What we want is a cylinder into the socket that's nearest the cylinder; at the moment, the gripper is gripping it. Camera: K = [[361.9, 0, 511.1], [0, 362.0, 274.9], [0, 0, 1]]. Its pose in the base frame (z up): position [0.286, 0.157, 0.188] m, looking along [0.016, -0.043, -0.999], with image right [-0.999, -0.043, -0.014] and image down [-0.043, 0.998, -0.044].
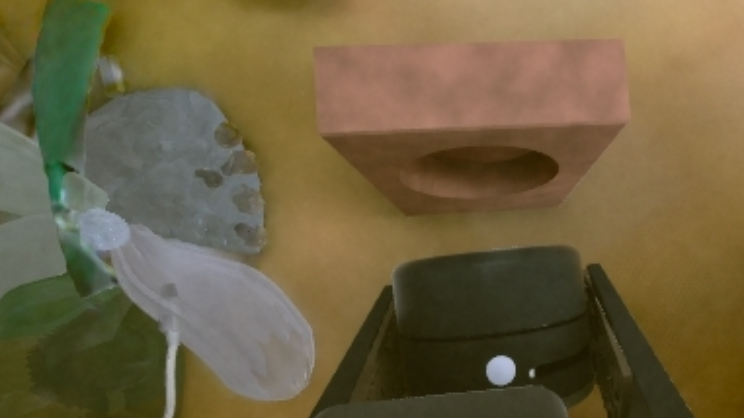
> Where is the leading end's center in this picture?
[486, 254]
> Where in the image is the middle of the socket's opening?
[480, 177]
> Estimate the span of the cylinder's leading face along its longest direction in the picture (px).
183 px
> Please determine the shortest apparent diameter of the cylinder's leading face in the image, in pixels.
7 px
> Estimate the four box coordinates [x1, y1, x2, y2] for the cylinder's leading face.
[394, 242, 576, 263]
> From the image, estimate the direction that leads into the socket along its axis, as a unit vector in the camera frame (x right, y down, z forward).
[-0.07, -1.00, 0.04]
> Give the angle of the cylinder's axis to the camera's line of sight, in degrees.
88 degrees
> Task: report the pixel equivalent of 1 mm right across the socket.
2.8
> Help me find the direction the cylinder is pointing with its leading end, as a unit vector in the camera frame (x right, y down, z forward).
[-0.11, -0.99, -0.03]
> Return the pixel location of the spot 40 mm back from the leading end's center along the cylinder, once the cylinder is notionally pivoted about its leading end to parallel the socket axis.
[496, 388]
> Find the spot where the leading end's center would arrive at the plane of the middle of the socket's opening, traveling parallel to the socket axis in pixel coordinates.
[479, 156]
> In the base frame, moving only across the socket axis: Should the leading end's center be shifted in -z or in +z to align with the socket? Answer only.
-z
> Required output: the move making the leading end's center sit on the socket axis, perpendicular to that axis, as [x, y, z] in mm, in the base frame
[1.6, 0.2, -20.1]
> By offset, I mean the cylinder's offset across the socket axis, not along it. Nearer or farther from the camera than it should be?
nearer
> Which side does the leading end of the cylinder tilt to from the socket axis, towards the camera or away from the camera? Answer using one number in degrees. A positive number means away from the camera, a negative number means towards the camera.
-4
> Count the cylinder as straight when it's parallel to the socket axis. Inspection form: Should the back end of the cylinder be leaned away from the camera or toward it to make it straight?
The back end should be leaned 4° toward the camera.
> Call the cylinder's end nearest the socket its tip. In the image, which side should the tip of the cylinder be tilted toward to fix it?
Right
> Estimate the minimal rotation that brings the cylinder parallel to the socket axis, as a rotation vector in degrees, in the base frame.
[4, 1, -2]
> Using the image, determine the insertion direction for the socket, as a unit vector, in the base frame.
[0.12, -0.99, 0.00]
